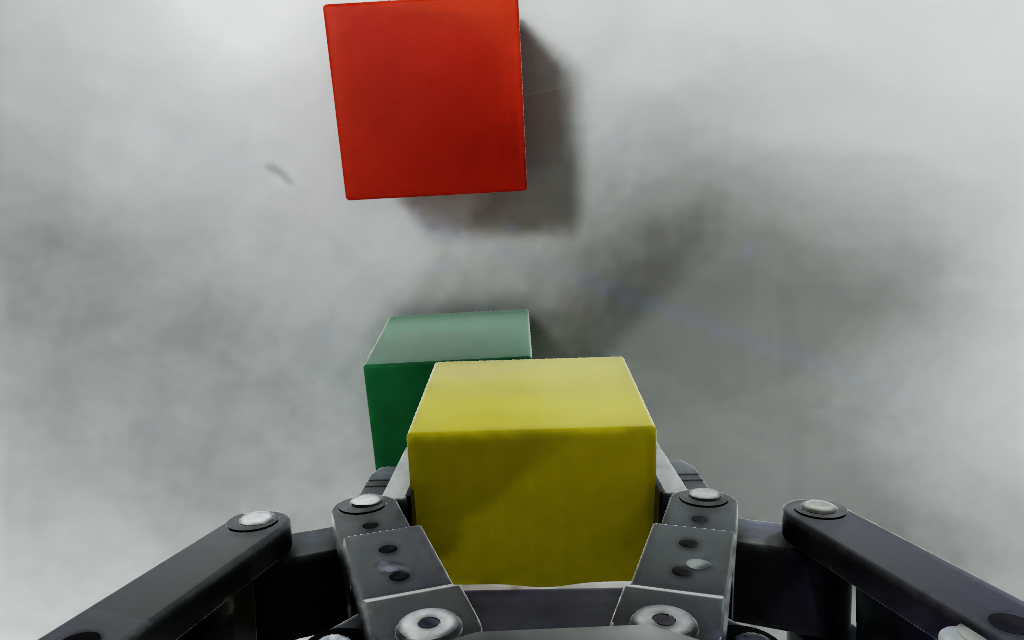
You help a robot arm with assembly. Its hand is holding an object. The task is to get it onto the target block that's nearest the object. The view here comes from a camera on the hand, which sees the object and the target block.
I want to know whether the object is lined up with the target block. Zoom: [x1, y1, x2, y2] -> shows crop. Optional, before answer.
[220, 60, 800, 640]
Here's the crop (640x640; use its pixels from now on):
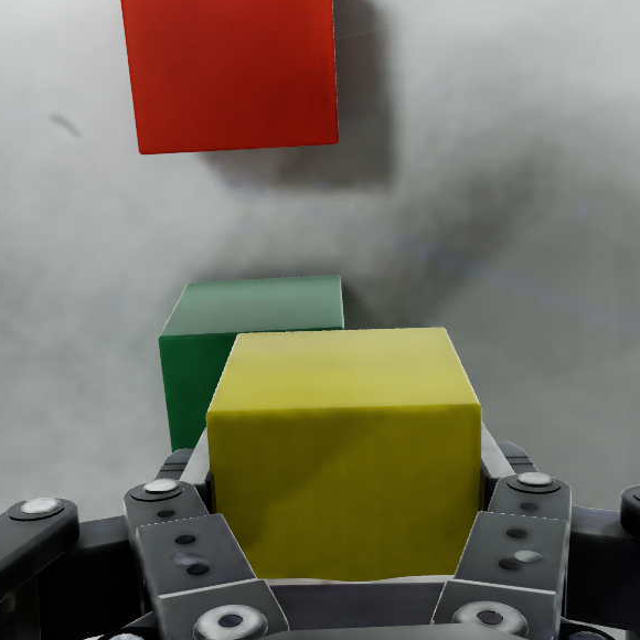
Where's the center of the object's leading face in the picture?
x=344, y=426
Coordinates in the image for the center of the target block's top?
x=257, y=417
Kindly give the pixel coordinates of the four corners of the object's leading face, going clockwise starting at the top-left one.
x=236, y=332, x=445, y=325, x=445, y=515, x=248, y=520
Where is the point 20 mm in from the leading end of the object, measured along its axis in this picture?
x=345, y=463
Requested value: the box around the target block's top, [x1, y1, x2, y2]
[156, 326, 353, 502]
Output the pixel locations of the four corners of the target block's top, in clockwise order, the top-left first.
x=156, y=336, x=345, y=326, x=353, y=493, x=176, y=502
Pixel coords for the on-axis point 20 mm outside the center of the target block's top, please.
x=251, y=454
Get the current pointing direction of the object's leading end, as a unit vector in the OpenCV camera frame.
[0.01, -0.24, 0.97]
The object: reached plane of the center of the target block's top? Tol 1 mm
no
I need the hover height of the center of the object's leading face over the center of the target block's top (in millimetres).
21.1 mm
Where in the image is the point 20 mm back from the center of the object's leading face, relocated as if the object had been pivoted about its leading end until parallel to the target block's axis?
x=346, y=468
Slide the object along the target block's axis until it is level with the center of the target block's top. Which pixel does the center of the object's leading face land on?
x=341, y=389
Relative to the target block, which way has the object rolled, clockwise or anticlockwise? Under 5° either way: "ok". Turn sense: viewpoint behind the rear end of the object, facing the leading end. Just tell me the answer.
ok
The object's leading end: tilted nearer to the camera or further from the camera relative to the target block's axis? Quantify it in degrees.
further, 3.7°
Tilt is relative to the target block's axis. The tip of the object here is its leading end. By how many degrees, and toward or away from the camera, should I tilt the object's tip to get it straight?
3.7 degrees, toward the camera.
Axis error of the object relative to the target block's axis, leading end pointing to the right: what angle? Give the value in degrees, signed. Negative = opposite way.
1.1
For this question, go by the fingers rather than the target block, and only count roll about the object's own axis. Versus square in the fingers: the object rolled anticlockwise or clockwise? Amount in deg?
anticlockwise, 0.4°
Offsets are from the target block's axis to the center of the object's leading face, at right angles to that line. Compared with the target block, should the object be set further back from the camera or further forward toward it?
Further back
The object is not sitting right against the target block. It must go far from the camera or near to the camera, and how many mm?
Far from the camera, by 9.7 mm.
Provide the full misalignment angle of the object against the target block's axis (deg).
3.8°
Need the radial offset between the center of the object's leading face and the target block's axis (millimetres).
24.2 mm
